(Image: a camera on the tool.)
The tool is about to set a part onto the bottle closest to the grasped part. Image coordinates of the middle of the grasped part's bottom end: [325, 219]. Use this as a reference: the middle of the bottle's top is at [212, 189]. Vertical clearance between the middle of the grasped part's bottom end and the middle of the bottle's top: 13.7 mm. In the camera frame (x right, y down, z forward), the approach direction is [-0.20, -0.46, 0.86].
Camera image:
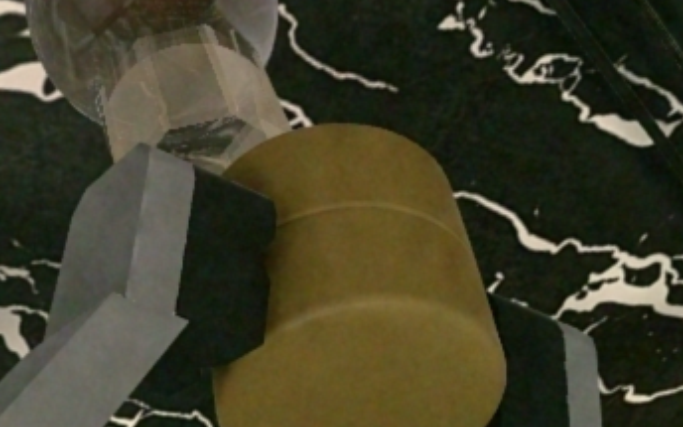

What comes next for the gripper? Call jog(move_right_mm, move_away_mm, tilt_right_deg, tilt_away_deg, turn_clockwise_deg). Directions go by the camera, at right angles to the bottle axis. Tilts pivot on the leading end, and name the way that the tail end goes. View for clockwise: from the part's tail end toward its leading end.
jog(-11.3, -0.2, 8, -7, 0)

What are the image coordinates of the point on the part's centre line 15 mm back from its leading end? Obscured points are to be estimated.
[346, 318]

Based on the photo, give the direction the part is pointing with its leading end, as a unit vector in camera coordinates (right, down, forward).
[-0.10, -0.60, 0.79]

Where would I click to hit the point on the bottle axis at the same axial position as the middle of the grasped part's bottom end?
[233, 253]

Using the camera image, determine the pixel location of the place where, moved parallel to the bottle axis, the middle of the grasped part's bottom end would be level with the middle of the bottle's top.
[297, 157]

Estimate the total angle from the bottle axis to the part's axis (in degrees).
10.7
